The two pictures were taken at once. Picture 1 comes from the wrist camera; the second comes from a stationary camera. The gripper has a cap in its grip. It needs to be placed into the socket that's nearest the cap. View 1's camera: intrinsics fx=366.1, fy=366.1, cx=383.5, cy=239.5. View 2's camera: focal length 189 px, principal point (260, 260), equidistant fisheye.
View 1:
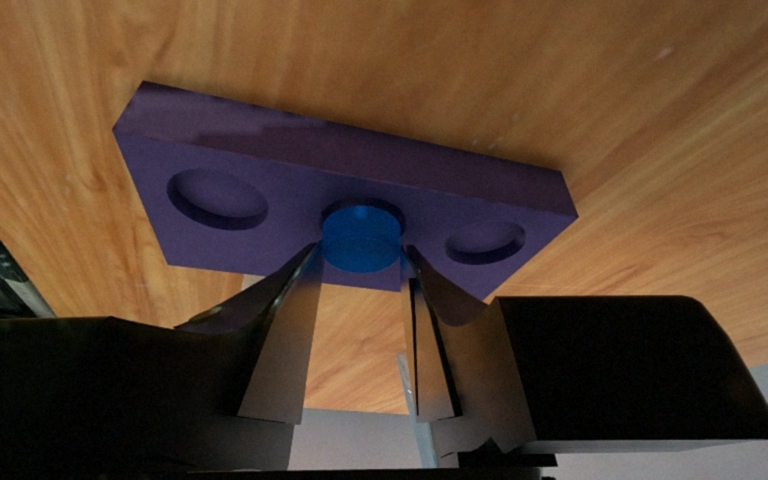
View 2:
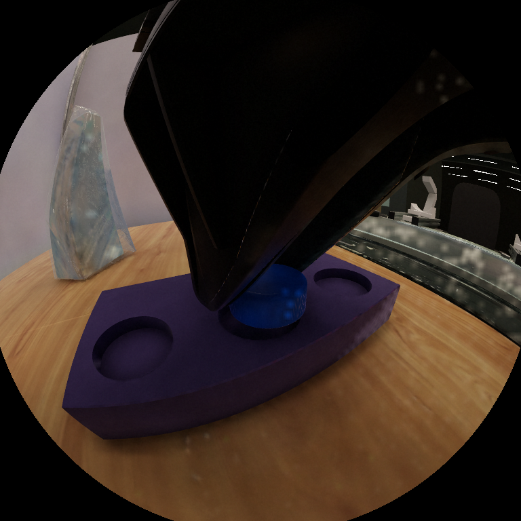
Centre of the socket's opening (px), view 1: (362, 225)
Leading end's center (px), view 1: (361, 230)
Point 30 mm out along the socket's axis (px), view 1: (360, 290)
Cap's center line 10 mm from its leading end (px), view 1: (361, 251)
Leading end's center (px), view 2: (267, 303)
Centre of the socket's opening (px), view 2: (259, 310)
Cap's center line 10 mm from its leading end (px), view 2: (267, 281)
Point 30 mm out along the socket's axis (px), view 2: (258, 243)
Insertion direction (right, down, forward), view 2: [0.01, 0.93, 0.36]
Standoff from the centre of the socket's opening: 5.9 mm
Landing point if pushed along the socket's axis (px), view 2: (267, 315)
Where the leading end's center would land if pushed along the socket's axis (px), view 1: (362, 218)
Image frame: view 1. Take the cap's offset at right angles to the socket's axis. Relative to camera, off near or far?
Near
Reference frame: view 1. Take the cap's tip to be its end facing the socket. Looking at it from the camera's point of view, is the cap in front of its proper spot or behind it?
front
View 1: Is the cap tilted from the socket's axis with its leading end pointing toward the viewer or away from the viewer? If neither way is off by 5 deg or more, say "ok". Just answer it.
ok
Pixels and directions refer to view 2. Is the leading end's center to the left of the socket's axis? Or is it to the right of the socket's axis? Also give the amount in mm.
3.4 mm right
